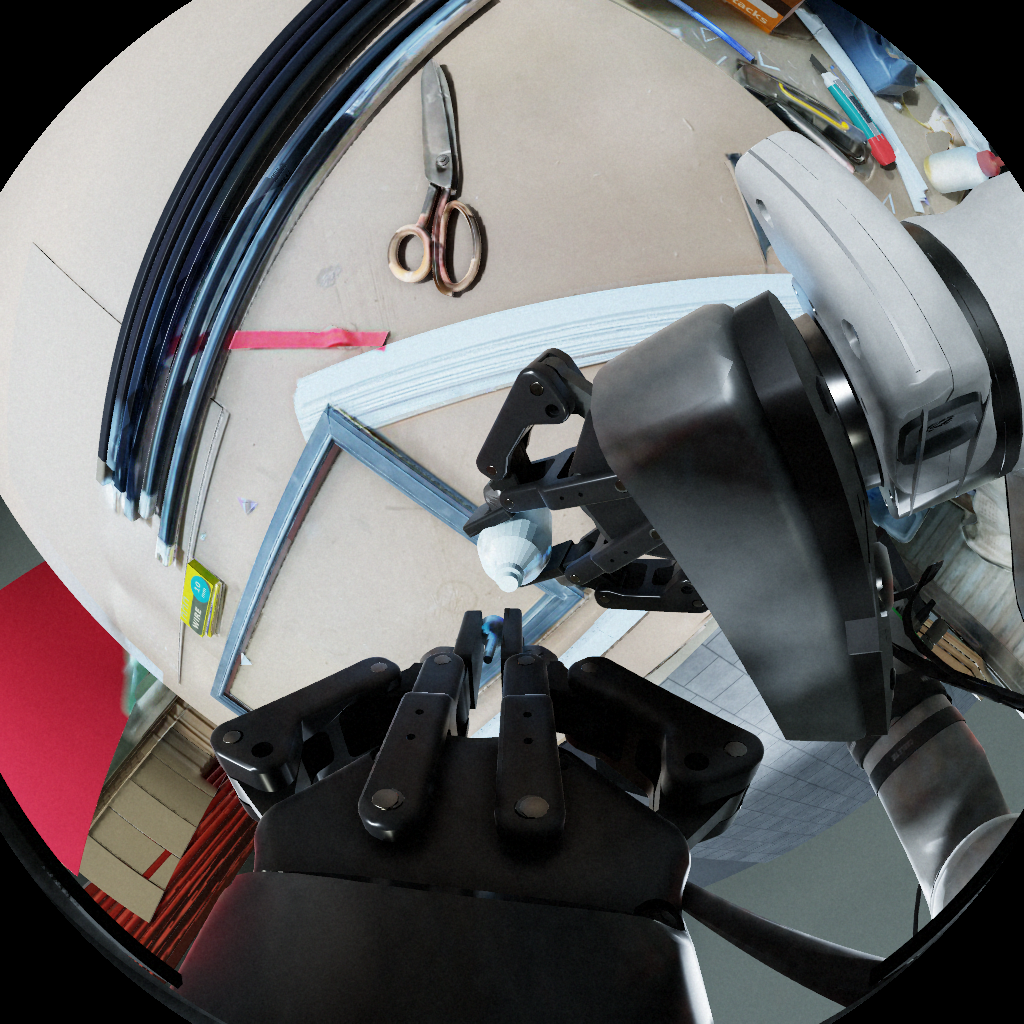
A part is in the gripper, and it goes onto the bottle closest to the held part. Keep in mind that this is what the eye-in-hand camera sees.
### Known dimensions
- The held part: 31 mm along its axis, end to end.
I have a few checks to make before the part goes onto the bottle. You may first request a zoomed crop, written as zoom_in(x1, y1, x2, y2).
zoom_in(380, 560, 590, 770)
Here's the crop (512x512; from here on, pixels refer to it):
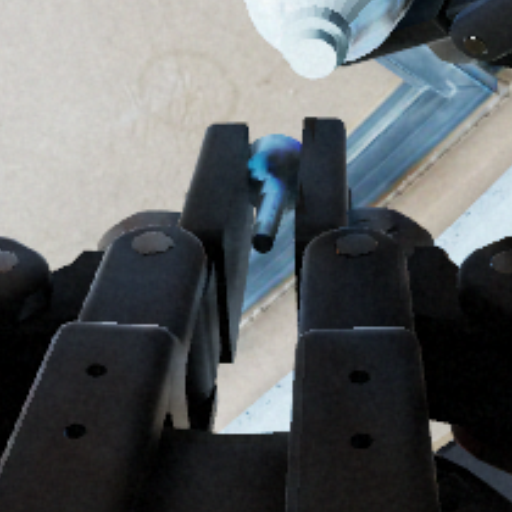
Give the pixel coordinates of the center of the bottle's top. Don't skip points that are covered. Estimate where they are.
(312, 58)
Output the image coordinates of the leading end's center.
(277, 171)
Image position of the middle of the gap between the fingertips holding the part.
(278, 176)
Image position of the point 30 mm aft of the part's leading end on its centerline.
(260, 236)
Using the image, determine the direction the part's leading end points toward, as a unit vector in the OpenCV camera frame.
[0.04, -0.02, 1.00]
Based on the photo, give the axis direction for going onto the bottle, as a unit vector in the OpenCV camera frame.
[0.06, -0.40, 0.92]
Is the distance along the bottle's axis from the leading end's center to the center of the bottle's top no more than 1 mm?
No
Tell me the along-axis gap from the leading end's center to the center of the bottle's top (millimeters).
28.2 mm
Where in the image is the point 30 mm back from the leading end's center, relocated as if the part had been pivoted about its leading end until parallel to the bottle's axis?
(257, 302)
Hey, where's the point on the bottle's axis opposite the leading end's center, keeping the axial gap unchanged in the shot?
(301, 152)
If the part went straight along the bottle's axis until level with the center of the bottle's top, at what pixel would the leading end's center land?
(291, 76)
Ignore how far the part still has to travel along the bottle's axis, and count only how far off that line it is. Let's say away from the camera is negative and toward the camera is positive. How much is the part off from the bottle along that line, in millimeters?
-4.7 mm
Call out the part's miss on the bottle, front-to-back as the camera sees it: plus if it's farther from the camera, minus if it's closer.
+4.7 mm
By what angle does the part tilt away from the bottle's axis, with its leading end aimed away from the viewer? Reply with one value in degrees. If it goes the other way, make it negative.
22.0
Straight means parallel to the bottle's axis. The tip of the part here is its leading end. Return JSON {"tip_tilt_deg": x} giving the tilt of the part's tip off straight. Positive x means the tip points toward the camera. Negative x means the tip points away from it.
{"tip_tilt_deg": -22.0}
